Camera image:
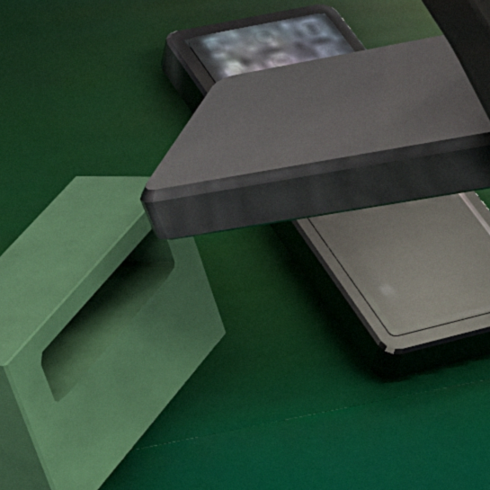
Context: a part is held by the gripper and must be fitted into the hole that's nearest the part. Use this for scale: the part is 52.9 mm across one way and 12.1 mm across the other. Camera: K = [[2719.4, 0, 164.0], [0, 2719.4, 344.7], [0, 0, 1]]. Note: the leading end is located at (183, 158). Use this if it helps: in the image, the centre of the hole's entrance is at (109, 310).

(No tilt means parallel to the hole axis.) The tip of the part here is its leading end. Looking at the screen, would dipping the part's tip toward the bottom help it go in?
No

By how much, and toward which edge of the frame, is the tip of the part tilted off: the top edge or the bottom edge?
9° toward the bottom edge

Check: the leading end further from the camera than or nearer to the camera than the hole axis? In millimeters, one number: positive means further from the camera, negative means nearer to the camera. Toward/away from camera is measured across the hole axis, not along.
-3.8

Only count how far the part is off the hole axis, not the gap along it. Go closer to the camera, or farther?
Farther.

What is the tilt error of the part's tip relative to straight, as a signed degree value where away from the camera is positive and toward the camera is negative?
-6°

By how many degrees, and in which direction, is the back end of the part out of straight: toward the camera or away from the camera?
6°, away from the camera

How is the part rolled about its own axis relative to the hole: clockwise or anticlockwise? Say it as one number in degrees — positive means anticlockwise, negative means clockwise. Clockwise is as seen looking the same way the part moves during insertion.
-1

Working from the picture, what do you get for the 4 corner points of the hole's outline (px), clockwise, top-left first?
(160, 219), (176, 267), (56, 406), (37, 356)

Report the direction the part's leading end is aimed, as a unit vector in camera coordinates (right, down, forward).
[-0.87, 0.12, 0.47]

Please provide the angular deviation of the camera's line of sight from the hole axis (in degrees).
55

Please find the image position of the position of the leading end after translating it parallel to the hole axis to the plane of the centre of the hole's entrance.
(103, 158)
